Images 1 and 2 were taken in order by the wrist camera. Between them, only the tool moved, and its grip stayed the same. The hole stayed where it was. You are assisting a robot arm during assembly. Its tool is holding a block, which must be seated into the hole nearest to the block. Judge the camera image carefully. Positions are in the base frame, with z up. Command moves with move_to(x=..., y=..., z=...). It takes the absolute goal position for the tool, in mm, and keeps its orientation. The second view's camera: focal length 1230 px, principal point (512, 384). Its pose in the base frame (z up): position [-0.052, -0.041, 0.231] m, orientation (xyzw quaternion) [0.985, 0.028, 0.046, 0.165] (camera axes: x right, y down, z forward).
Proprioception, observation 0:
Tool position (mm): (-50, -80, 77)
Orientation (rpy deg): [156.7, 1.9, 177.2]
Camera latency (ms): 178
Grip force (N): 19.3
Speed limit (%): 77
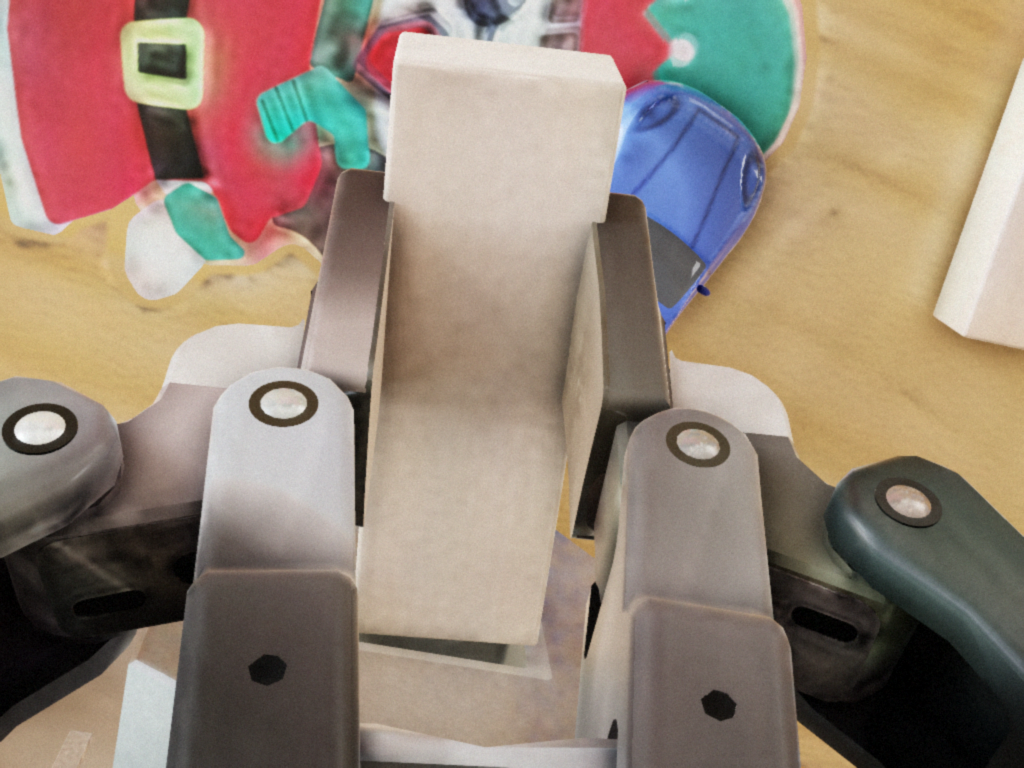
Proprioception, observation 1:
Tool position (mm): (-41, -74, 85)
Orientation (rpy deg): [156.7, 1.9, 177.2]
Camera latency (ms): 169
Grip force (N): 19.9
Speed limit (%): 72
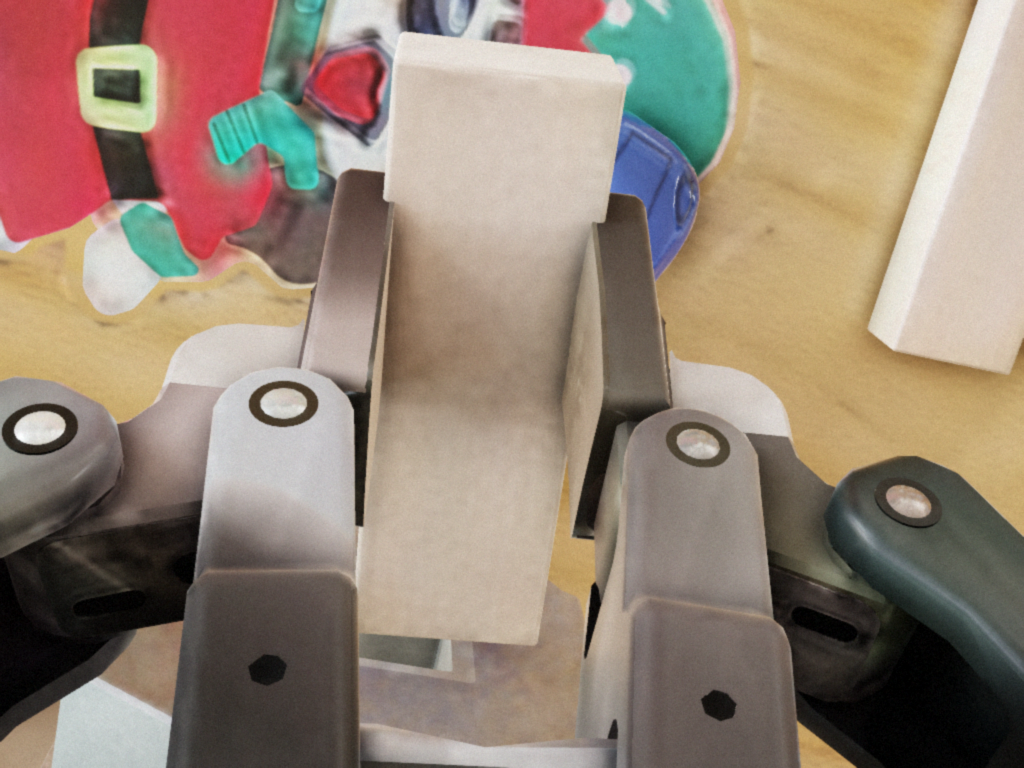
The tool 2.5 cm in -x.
move_to(x=-66, y=-74, z=85)
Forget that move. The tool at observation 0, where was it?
(-50, -80, 77)
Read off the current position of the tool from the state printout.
(-41, -74, 85)
